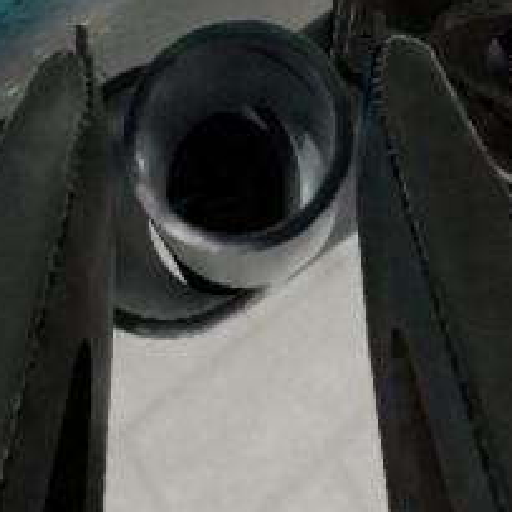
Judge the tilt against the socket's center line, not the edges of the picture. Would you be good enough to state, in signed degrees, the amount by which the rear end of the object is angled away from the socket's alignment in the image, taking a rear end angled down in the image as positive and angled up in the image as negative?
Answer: -8°
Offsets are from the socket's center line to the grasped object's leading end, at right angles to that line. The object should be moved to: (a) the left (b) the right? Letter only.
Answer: a
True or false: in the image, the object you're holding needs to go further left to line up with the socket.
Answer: True
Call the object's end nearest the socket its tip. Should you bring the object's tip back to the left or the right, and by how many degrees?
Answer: The right, 3°
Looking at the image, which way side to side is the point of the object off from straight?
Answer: Left
